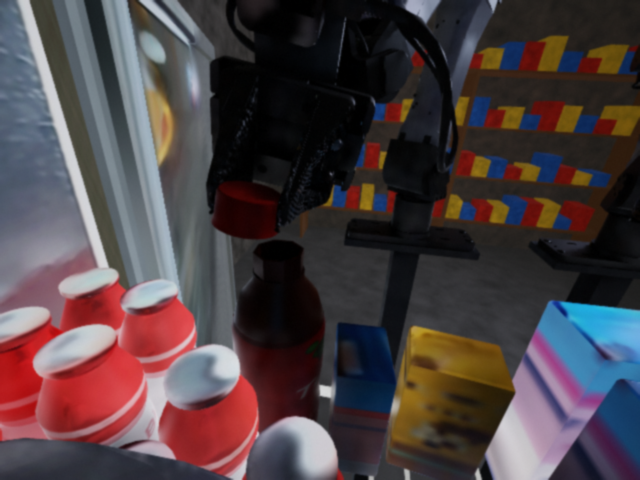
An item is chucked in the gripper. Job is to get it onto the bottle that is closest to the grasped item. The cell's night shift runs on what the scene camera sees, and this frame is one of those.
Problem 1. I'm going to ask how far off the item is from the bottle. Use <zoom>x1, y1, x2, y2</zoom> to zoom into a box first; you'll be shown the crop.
<zoom>150, 120, 360, 330</zoom>
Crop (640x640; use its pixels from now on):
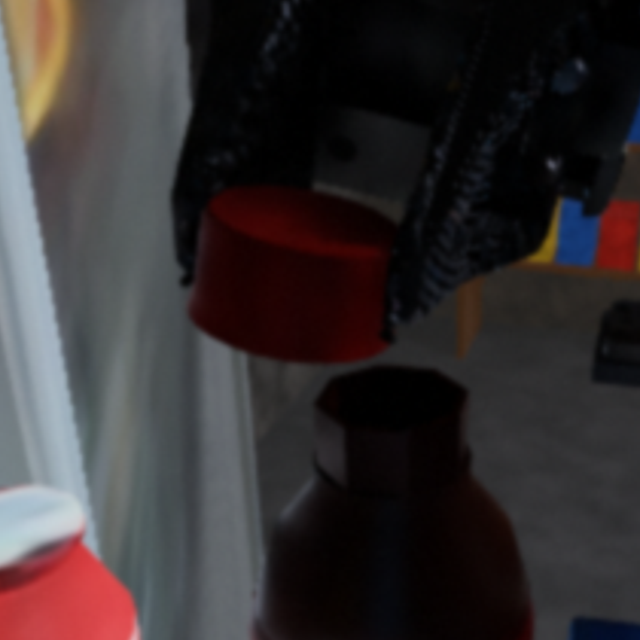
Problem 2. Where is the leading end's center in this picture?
(294, 316)
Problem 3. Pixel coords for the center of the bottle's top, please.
(393, 397)
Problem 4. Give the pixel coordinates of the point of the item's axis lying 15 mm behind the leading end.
(308, 222)
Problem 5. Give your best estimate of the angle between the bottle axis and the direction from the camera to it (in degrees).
63°
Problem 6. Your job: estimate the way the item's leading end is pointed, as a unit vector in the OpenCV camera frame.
[-0.24, 0.88, 0.41]
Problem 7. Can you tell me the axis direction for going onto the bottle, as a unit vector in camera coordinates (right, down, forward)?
[-0.05, 0.91, 0.42]
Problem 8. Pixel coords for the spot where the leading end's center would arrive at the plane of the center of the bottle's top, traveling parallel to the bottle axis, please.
(299, 395)
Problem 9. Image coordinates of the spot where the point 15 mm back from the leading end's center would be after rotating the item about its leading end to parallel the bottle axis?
(288, 220)
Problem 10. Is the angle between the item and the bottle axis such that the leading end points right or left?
Left
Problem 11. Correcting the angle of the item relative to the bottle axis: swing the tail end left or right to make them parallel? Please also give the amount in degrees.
Left, 10°
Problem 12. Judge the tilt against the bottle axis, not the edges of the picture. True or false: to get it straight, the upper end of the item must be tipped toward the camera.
False
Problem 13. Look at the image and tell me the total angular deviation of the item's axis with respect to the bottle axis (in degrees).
11°
